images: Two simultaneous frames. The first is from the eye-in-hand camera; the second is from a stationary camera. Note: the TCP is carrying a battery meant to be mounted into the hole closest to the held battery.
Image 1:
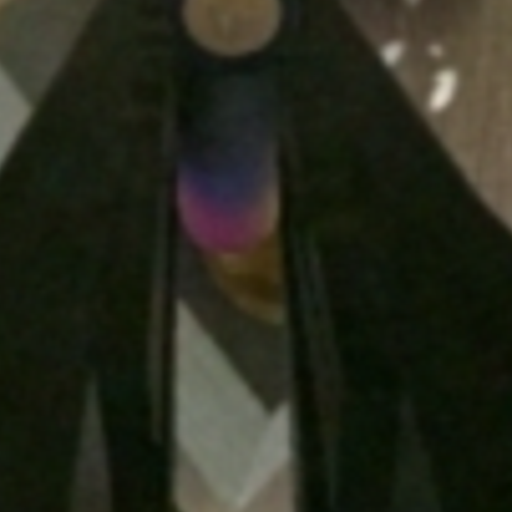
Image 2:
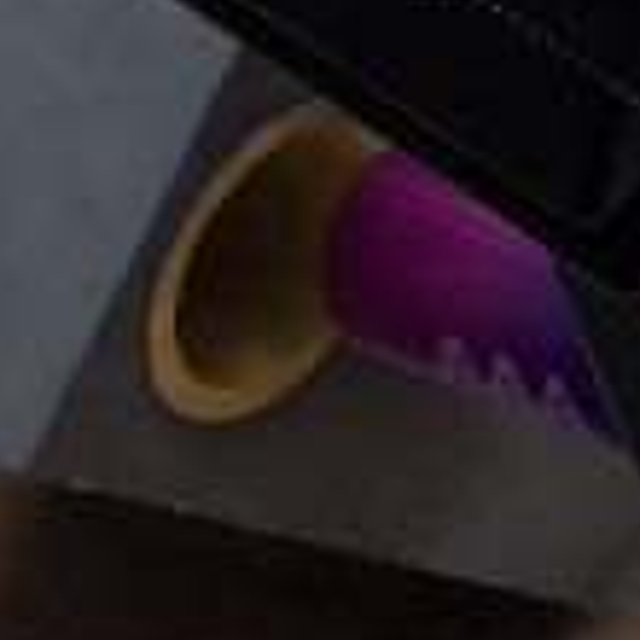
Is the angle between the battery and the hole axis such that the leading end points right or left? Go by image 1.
Right
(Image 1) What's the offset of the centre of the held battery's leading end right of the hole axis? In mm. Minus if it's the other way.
-6.0
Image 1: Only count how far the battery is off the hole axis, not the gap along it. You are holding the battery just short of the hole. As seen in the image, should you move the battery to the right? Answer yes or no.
Yes
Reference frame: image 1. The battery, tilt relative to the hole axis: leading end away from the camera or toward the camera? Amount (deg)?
8° away
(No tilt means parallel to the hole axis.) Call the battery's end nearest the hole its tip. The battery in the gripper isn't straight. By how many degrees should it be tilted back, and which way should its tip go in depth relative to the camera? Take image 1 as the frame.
8°, tip toward the camera
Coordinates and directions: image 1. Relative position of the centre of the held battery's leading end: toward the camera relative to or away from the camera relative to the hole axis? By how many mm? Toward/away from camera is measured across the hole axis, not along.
0.8 mm away
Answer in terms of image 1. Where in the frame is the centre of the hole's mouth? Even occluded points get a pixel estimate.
(281, 235)
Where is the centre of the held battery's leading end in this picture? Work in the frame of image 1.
(228, 204)
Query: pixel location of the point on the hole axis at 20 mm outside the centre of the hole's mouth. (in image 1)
(309, 139)
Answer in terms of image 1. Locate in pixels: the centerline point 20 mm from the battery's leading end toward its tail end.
(229, 129)
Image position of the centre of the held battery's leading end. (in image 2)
(377, 236)
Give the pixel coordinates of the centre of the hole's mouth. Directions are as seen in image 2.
(276, 259)
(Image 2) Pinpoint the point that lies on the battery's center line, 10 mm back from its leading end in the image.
(543, 302)
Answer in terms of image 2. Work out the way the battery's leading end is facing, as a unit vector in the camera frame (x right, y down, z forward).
[-0.73, -0.32, 0.60]
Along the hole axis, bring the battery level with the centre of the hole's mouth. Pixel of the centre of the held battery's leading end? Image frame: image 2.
(363, 227)
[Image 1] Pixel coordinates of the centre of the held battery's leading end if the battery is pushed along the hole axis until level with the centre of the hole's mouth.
(227, 208)
